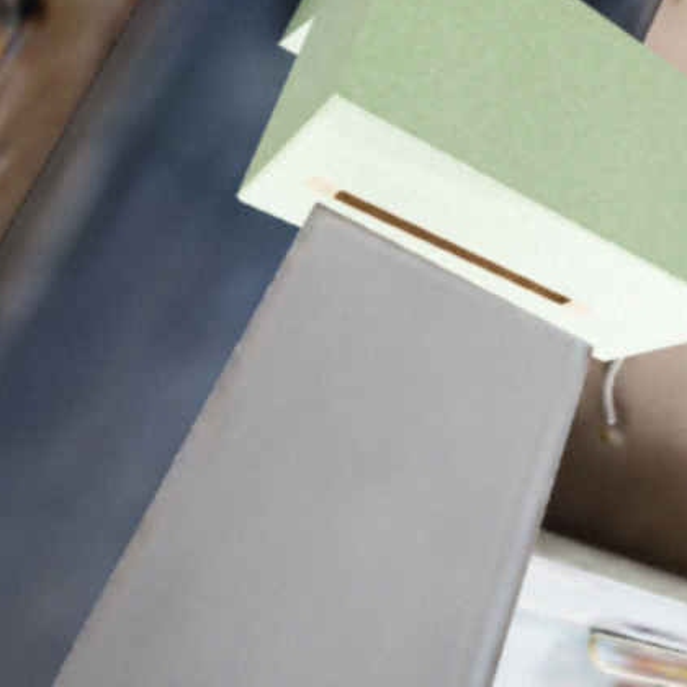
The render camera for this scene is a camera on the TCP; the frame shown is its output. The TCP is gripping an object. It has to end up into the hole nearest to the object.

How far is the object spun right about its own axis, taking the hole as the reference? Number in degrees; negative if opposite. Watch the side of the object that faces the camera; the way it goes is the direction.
-11

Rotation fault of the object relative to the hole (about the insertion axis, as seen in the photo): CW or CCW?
CCW

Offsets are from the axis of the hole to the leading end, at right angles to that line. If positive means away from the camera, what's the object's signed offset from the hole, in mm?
-17 mm

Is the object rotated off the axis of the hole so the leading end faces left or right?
Right

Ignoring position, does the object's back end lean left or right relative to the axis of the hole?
Left

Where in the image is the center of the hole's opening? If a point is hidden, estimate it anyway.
x=461, y=252

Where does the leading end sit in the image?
x=461, y=273

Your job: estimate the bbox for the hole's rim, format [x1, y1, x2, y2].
[331, 189, 573, 305]

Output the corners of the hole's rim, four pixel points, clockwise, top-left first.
x=331, y=197, x=341, y=189, x=573, y=300, x=560, y=305

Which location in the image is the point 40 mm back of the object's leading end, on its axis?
x=328, y=606

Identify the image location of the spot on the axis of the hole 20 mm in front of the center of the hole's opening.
x=428, y=378

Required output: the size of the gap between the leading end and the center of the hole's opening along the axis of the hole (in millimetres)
10 mm

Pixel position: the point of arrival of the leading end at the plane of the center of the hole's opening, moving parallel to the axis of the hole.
x=479, y=204

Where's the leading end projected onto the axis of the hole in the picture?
x=444, y=315

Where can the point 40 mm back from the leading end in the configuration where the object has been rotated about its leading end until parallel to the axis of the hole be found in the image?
x=372, y=619
